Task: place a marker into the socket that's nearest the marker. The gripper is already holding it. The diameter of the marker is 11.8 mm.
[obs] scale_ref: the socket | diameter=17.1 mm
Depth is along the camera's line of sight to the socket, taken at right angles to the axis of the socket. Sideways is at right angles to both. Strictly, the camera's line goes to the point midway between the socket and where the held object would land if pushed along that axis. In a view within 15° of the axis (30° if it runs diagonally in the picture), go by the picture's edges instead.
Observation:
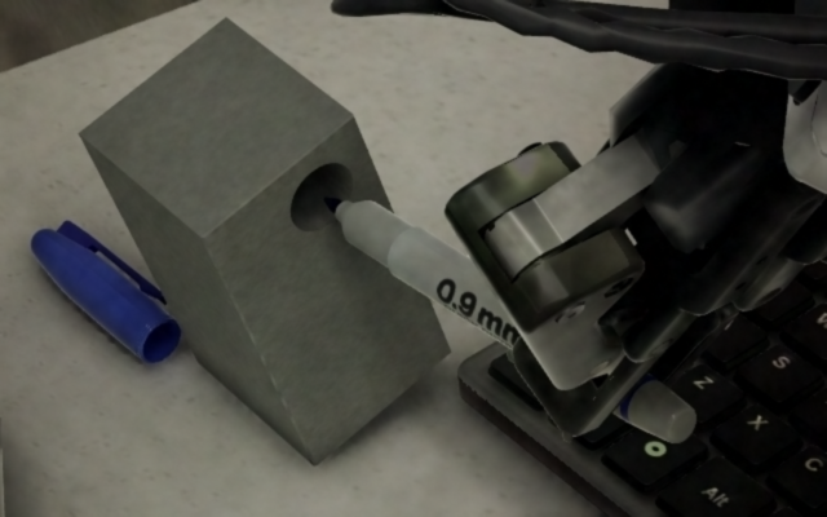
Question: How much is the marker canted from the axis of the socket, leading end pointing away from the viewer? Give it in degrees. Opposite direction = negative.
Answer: 5.2
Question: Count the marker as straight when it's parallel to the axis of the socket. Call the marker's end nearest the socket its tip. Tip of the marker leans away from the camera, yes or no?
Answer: Yes
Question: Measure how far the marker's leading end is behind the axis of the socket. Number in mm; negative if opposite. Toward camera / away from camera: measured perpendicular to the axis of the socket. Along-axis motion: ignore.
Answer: -0.2
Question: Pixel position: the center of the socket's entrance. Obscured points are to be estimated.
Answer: [321, 197]
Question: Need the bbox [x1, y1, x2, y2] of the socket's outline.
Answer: [290, 162, 352, 231]
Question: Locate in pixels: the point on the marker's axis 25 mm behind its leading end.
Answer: [395, 243]
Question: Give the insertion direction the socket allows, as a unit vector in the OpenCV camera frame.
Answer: [-0.62, -0.49, 0.61]
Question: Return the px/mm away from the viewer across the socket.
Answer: 2.9
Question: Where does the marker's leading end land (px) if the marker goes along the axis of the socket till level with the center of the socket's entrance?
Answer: [321, 196]
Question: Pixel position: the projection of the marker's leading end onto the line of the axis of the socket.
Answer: [324, 199]
